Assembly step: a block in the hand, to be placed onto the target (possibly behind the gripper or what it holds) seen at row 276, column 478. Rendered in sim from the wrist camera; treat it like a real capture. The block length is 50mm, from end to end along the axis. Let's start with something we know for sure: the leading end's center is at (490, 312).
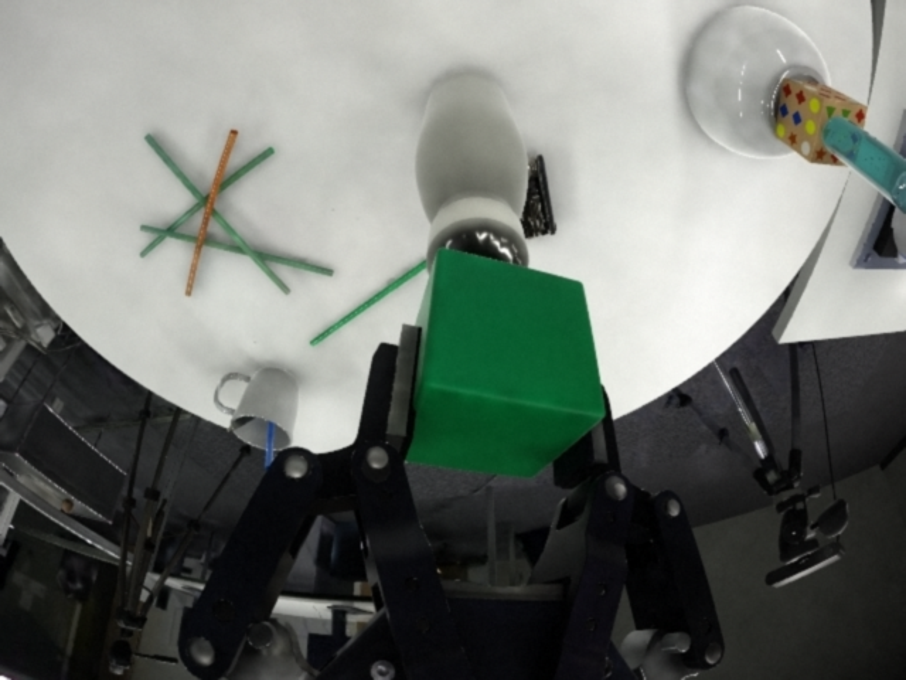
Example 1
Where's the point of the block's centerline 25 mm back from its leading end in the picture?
(490, 371)
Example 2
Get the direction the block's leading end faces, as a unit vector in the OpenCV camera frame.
[0.05, -0.79, 0.61]
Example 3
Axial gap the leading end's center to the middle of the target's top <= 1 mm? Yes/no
no
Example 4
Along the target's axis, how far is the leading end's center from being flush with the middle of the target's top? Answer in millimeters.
25.1 mm
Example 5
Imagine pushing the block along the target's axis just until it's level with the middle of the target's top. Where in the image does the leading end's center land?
(487, 269)
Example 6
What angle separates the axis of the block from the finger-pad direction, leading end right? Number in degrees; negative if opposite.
0
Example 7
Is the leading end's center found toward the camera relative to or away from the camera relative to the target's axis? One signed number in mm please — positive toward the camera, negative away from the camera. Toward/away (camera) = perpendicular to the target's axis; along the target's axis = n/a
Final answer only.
2.9
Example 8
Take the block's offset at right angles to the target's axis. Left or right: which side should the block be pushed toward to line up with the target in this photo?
left
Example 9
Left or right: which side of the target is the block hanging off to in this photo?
right
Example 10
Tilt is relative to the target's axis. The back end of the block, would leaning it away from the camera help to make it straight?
No
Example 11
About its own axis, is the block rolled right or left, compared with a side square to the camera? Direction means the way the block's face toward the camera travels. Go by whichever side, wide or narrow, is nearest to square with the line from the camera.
right
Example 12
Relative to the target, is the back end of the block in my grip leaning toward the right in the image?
No
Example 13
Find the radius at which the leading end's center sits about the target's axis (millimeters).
4.5
